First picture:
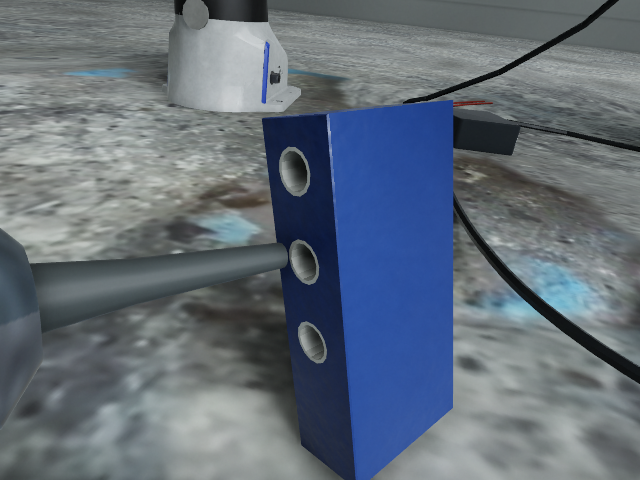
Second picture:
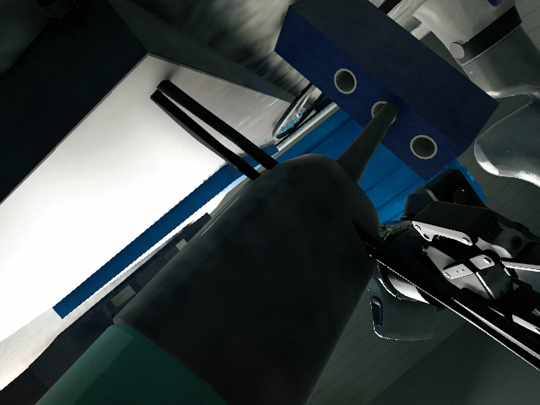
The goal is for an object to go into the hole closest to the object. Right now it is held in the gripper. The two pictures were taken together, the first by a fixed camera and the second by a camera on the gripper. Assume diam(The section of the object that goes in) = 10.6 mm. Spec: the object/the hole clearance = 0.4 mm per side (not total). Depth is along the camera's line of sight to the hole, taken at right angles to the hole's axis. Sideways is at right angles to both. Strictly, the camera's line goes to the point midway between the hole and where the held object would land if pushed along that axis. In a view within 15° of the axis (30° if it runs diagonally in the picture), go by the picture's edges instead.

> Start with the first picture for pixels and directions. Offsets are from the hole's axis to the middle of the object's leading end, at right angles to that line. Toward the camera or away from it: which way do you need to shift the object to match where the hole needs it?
Toward
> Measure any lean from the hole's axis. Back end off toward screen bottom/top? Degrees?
Toward screen top, 7.5°
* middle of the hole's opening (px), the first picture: (303, 262)
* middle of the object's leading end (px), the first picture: (280, 255)
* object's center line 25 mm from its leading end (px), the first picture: (200, 269)
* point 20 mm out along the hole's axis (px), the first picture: (244, 284)
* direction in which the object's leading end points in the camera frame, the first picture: [0.77, -0.13, 0.62]
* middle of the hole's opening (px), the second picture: (383, 113)
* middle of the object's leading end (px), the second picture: (390, 109)
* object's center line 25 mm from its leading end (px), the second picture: (370, 136)
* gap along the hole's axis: 0.0032 m
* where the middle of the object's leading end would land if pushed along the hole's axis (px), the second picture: (393, 106)
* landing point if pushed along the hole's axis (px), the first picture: (289, 252)
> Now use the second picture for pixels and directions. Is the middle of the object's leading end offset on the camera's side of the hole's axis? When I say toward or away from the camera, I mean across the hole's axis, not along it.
yes
